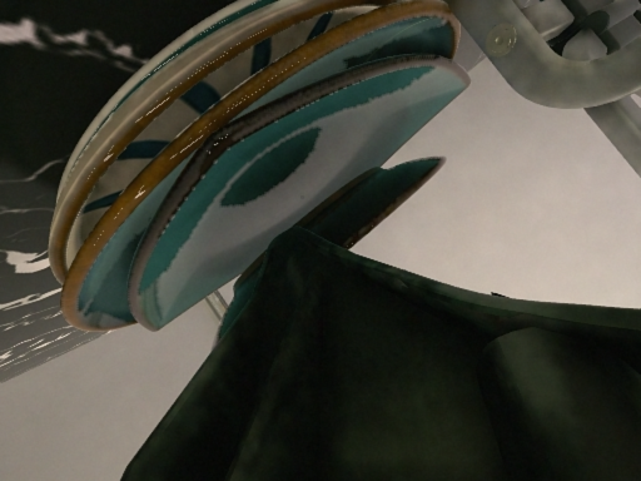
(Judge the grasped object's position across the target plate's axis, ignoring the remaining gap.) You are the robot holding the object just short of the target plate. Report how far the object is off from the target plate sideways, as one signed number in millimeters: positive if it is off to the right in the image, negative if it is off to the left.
-15 mm
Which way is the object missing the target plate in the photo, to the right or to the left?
It's missing it to the left.
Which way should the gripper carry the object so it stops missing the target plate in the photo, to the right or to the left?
It should carry it to the right.
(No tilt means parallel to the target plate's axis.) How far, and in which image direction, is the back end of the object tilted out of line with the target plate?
4.5° to the right
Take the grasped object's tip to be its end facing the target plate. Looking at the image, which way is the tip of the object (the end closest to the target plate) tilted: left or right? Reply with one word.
left
